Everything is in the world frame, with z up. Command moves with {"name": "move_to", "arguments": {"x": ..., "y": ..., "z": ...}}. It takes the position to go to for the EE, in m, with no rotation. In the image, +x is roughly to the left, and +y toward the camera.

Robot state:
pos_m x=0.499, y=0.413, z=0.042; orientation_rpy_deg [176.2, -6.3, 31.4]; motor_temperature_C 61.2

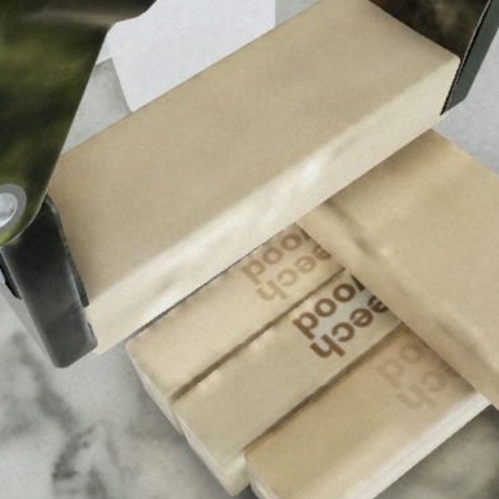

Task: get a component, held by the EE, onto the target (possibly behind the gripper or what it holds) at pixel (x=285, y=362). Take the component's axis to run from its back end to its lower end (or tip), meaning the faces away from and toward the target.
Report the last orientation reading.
[176.2, -6.3, 31.4]
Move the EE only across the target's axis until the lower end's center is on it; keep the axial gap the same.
{"name": "move_to", "arguments": {"x": 0.496, "y": 0.437, "z": 0.042}}
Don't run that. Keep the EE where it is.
{"name": "move_to", "arguments": {"x": 0.499, "y": 0.413, "z": 0.042}}
